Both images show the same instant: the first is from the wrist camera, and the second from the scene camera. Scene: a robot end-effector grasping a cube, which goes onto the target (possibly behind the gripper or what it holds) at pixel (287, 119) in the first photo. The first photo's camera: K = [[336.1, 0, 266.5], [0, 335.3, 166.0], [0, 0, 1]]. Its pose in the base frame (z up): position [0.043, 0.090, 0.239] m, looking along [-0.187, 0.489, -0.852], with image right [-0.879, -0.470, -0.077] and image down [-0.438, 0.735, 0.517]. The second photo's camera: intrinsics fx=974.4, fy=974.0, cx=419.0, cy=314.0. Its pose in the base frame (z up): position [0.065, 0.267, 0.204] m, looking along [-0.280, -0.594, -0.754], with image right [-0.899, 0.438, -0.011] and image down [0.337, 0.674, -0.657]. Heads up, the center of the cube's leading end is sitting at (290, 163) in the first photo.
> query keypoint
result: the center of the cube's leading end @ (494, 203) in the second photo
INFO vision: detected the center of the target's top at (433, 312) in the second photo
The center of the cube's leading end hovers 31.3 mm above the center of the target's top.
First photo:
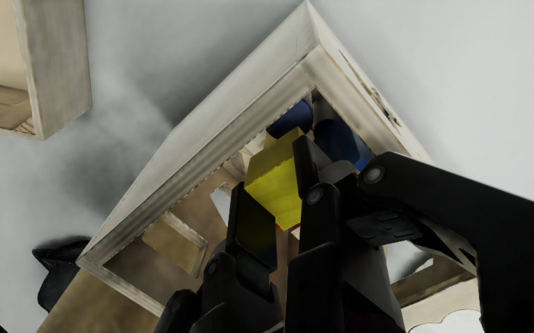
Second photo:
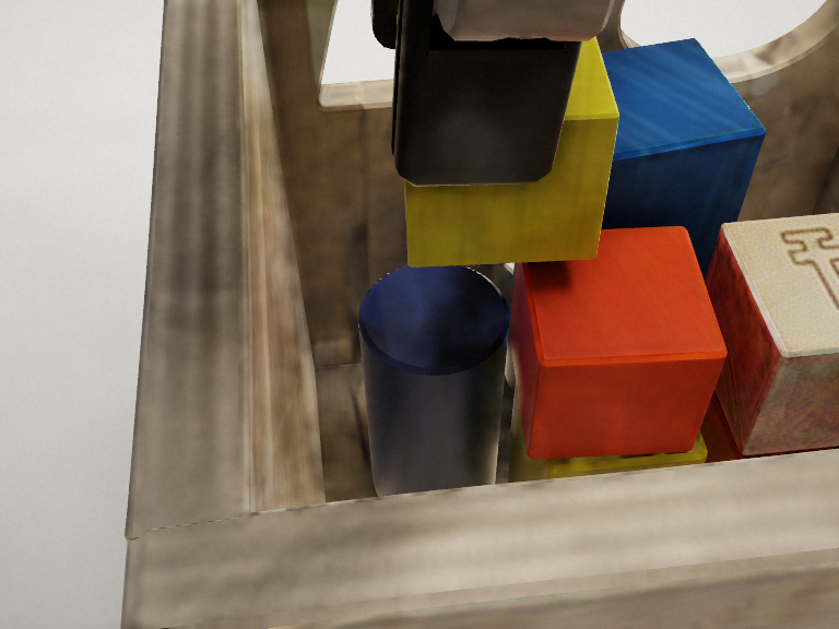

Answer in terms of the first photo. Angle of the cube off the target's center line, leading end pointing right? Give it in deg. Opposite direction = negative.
-1
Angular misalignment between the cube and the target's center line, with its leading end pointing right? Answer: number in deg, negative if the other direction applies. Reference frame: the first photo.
-1
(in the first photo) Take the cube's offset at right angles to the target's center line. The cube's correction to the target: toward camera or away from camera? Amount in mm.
Toward camera, 10.1 mm.
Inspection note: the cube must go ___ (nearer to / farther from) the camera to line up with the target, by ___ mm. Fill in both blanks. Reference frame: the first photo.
Nearer to, 10.1 mm
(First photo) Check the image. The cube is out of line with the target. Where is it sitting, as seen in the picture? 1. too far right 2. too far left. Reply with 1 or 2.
1
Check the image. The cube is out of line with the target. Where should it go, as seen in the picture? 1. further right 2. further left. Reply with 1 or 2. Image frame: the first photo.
2
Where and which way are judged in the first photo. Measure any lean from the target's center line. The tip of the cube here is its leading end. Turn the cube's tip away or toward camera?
toward
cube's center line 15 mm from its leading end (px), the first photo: (290, 179)
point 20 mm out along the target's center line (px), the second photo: (433, 237)
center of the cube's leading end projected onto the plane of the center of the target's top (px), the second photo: (486, 326)
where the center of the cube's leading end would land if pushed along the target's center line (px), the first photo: (291, 135)
